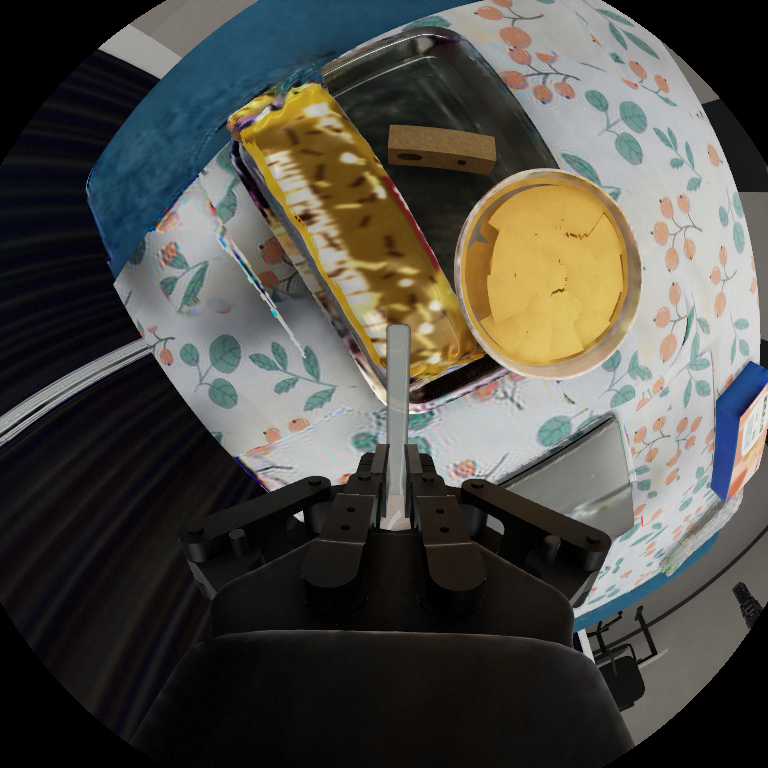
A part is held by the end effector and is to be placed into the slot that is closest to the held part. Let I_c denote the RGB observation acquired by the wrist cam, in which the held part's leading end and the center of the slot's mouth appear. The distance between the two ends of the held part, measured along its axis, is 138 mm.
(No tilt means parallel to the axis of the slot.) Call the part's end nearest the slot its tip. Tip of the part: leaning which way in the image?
Left
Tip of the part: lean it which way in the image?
Right
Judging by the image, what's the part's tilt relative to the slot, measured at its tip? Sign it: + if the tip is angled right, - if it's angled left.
-3.7°
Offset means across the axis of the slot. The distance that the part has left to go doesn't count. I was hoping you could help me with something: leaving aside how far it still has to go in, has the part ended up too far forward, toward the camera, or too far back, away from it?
forward
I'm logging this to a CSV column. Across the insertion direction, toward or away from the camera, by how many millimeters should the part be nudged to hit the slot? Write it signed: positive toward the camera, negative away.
-5
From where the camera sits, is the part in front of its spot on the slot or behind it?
in front
